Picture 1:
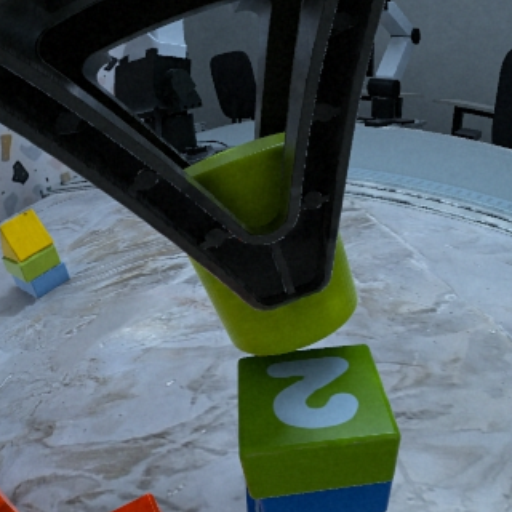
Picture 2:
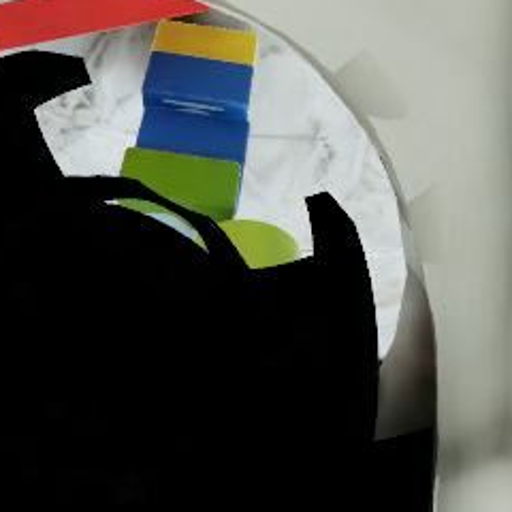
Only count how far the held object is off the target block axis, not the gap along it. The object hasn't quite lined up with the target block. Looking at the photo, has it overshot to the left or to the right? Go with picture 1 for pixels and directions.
It has overshot to the left.
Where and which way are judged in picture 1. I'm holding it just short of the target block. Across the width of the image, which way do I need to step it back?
To the right.
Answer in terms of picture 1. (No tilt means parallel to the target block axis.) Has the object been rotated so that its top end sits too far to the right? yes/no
no
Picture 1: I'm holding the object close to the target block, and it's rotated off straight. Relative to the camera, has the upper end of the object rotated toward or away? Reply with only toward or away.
away
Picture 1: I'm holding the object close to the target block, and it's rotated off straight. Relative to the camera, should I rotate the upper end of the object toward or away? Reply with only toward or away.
toward
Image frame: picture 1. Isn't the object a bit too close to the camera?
No
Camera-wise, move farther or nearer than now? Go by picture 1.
Nearer
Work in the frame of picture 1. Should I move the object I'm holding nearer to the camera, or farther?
I should move it nearer.
